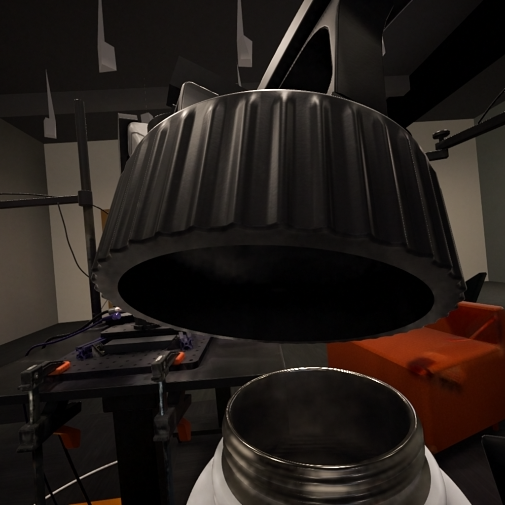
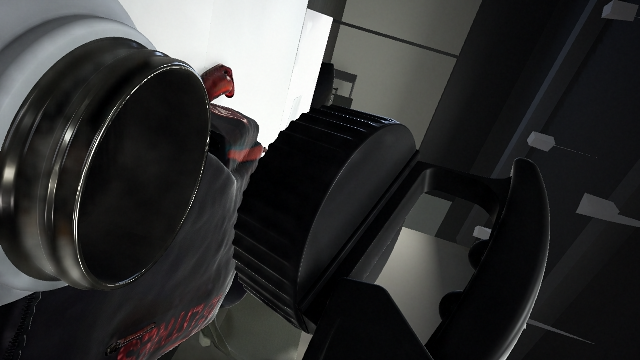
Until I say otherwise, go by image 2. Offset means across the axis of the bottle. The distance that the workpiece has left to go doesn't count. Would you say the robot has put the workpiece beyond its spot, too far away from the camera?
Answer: Yes
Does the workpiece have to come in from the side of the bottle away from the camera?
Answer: Yes
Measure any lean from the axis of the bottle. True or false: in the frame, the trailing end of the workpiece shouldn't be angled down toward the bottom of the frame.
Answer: True
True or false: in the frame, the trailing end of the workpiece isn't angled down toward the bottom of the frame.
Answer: False
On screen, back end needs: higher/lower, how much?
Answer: Higher, 7°
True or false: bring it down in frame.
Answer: True
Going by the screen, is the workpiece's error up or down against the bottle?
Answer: The error is up on the screen.
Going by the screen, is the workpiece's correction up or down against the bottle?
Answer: The correction is down on the screen.
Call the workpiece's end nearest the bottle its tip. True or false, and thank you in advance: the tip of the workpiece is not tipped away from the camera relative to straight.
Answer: False
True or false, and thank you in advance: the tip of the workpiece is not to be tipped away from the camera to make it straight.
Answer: True
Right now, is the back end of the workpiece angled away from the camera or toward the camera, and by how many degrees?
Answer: Toward the camera, 27 degrees
